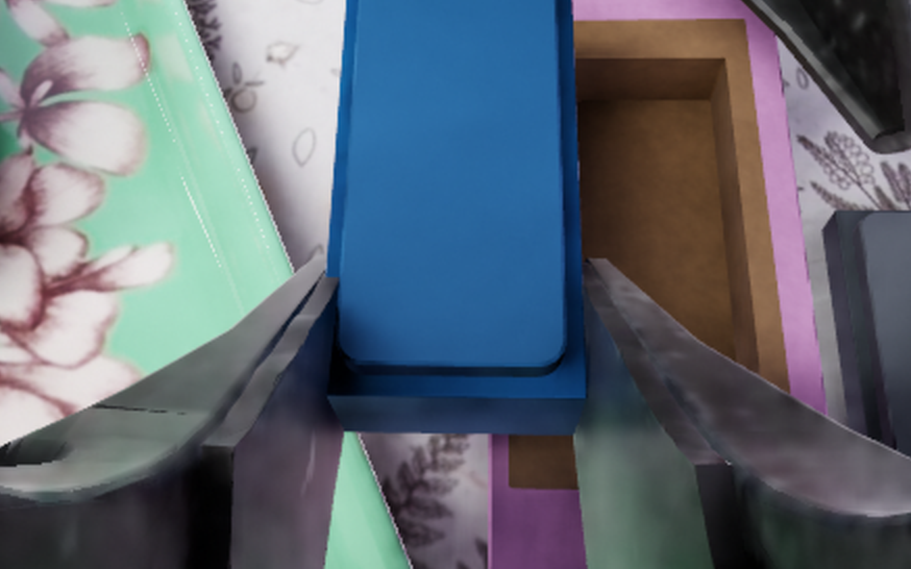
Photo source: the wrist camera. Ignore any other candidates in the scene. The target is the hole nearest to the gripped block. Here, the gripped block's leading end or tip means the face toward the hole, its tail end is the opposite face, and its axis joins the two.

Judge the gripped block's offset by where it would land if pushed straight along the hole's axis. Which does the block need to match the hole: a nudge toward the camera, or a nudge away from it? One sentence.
It needs a nudge away from the camera.

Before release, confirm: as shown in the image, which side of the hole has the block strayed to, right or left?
Left
